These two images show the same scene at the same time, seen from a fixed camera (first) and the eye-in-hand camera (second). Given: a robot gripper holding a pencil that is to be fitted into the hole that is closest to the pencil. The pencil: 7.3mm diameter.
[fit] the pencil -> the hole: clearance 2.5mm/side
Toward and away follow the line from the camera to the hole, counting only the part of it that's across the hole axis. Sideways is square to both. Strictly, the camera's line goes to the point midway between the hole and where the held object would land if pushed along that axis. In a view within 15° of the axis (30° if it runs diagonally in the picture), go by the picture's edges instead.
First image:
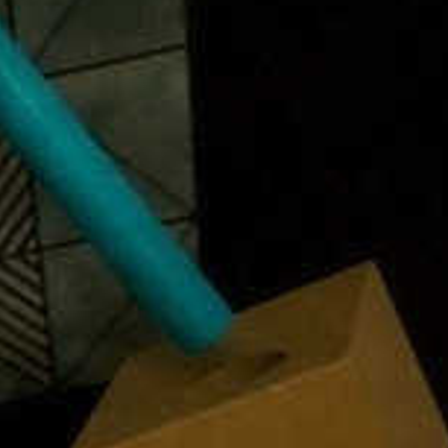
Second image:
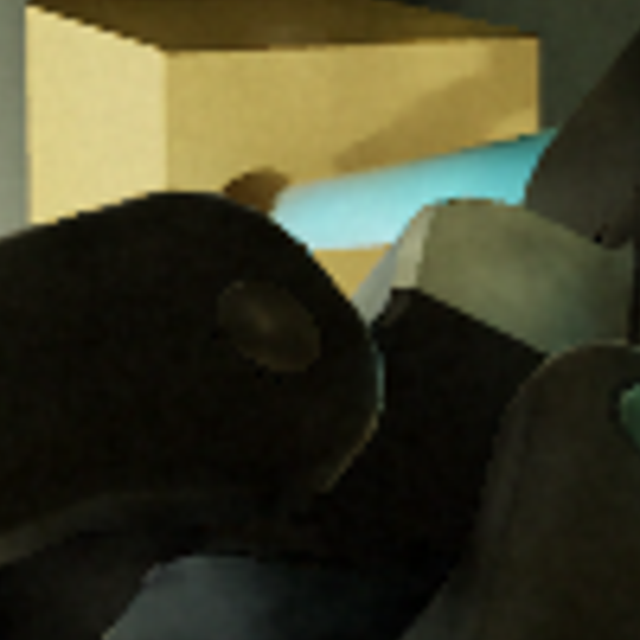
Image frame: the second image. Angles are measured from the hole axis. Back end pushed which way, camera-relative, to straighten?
Away from the camera.
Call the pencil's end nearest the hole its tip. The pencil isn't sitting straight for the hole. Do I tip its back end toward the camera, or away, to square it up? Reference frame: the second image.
Away
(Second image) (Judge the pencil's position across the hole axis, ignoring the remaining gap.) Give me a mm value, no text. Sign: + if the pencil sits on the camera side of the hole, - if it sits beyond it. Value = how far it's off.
-2.2
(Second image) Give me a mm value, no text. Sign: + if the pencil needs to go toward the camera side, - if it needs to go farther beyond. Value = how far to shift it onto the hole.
2.2
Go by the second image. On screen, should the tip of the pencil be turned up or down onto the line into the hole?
up
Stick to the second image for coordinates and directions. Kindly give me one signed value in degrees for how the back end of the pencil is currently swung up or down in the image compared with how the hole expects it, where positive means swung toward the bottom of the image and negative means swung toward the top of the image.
-6.4°
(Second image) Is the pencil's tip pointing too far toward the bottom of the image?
Yes
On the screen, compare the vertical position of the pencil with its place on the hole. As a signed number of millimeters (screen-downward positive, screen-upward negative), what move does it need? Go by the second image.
+2.6 mm
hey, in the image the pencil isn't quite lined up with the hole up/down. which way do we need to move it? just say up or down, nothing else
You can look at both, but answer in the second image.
down
